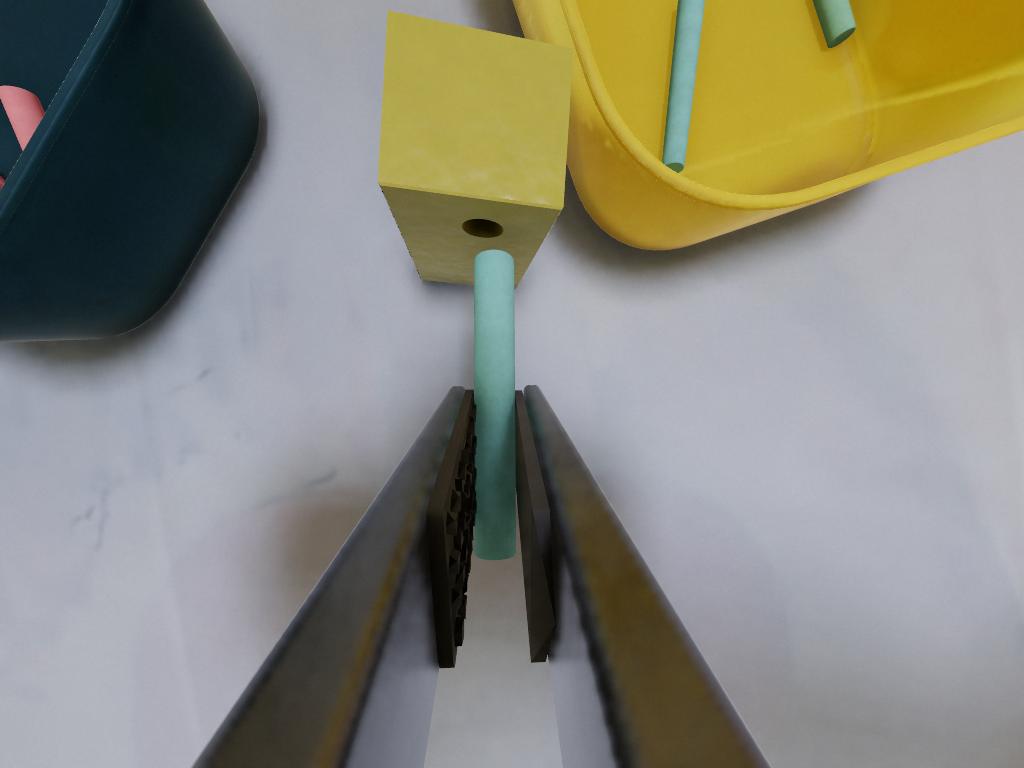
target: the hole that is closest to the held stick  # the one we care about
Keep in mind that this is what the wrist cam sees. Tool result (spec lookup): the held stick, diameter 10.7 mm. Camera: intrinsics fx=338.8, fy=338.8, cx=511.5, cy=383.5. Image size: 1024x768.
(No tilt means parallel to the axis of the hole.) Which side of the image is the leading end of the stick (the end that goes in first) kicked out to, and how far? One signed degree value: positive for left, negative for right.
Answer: 3°
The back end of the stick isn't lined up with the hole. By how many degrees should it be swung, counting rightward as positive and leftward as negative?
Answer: -3°
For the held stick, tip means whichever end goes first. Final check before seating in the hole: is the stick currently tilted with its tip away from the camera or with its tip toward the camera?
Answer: It is tilted with its tip 13° away from the camera.
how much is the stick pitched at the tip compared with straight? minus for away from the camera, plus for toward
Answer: -13°
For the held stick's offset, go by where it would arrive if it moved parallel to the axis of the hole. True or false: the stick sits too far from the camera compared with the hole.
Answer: False
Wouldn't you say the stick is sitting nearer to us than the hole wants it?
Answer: Yes
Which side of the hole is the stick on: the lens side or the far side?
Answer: the lens side
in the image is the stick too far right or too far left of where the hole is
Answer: too far right
